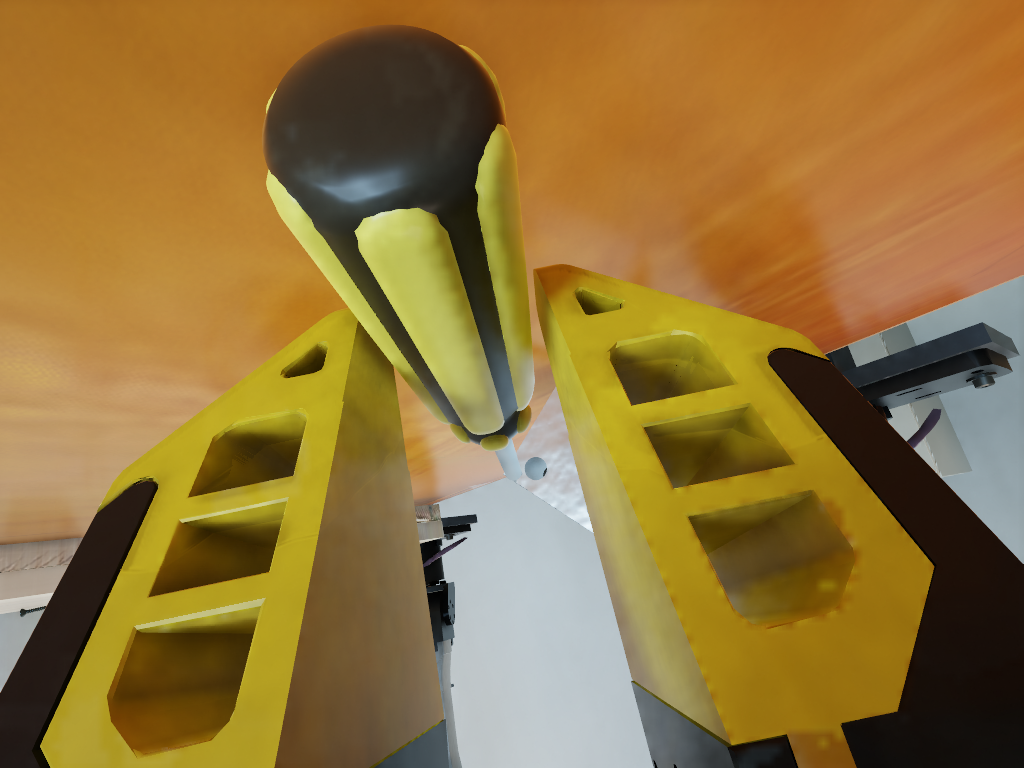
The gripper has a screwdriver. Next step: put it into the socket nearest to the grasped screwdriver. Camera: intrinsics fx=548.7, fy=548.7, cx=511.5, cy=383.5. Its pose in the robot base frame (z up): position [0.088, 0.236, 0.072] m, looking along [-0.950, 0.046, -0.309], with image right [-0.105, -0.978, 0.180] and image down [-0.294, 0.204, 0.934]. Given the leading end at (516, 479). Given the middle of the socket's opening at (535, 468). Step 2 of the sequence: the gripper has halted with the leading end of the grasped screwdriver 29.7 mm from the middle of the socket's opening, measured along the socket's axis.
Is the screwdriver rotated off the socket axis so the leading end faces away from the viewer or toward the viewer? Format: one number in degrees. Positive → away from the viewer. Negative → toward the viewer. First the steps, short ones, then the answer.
Leading end at (516, 479)
50 mm back along its center line: (503, 446)
If it were straight, that would be at (464, 463)
The difference has a component of 29.3 px toward the viewer
At about 3.37 px/mm, that's 29.3 / 3.37 = 8.7 mm
Its tail end leans asin(8.7 / 50) = 10° that way, so its leading end points away from the viewer
Final answer: 10

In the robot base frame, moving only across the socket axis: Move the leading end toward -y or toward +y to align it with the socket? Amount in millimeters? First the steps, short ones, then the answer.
Move toward the bottom of the picture ≈ -6.4 mm, along [-0.10, 0.51, 0.85]
Move away from the viewer ≈ 2.8 mm, along [-0.17, 0.84, -0.52]
y: -6.4 × 0.51 + 2.8 × 0.84 = -0.9 mm
Final answer: 0.9 mm -y

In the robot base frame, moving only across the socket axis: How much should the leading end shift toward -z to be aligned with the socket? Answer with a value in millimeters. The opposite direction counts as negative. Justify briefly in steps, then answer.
Move toward the bottom of the picture ≈ -6.4 mm, along [-0.10, 0.51, 0.85]
Move away from the viewer ≈ 2.8 mm, along [-0.17, 0.84, -0.52]
z: -6.4 × 0.85 + 2.8 × -0.52 = -6.9 mm
Final answer: 6.9

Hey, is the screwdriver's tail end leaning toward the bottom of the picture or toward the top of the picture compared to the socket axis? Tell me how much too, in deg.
9° up

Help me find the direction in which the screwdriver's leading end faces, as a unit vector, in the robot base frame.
[-1.00, 0.04, 0.05]

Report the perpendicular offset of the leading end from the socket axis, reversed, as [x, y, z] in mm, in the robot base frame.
[0.2, -0.9, -7.0]

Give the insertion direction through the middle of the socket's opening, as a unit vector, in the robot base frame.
[-0.98, -0.20, 0.00]

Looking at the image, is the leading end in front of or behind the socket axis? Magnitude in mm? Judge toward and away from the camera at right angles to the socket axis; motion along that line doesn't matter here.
2.8 mm in front

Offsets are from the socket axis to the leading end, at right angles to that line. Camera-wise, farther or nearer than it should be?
Nearer

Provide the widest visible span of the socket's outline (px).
23

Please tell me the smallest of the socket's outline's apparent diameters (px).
22

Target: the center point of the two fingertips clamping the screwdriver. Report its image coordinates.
(456, 305)

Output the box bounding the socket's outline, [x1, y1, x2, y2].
[524, 456, 546, 480]

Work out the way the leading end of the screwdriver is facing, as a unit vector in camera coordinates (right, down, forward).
[0.08, 0.34, 0.94]

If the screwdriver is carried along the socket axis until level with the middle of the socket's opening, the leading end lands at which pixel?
(536, 485)
